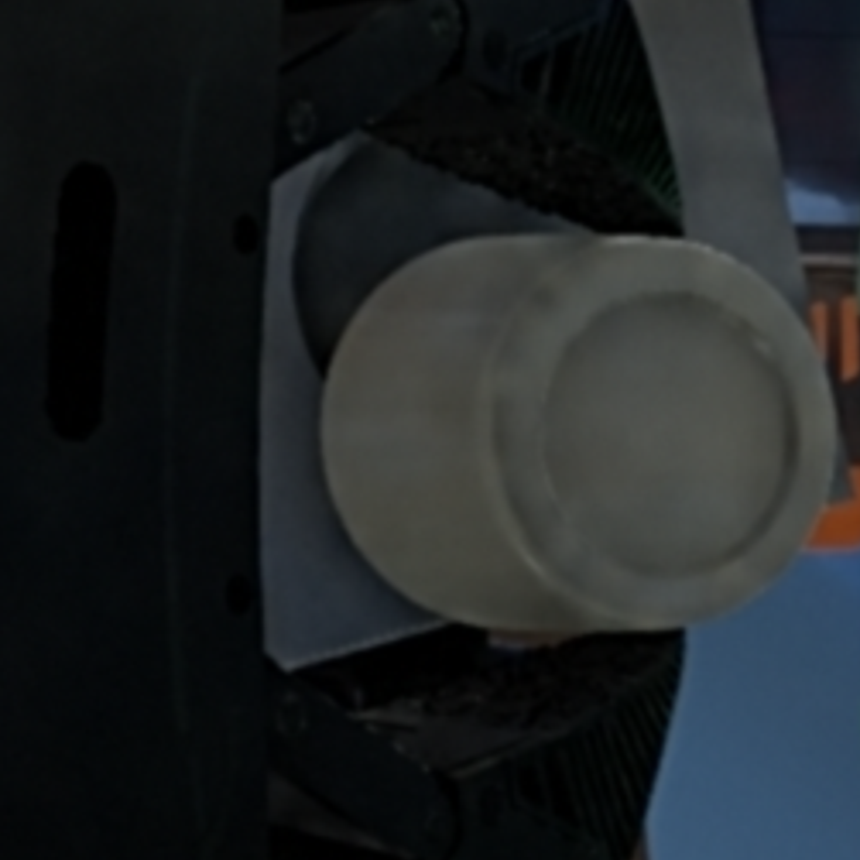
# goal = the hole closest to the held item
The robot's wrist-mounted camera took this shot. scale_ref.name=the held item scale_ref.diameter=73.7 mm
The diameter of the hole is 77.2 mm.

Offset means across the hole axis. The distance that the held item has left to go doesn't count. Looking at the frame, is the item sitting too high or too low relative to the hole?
Too low
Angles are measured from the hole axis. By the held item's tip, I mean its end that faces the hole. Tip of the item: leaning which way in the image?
Left
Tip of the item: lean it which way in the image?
Right
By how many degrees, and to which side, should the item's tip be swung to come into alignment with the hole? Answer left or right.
4 degrees, right
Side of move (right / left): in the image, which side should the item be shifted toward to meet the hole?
Left
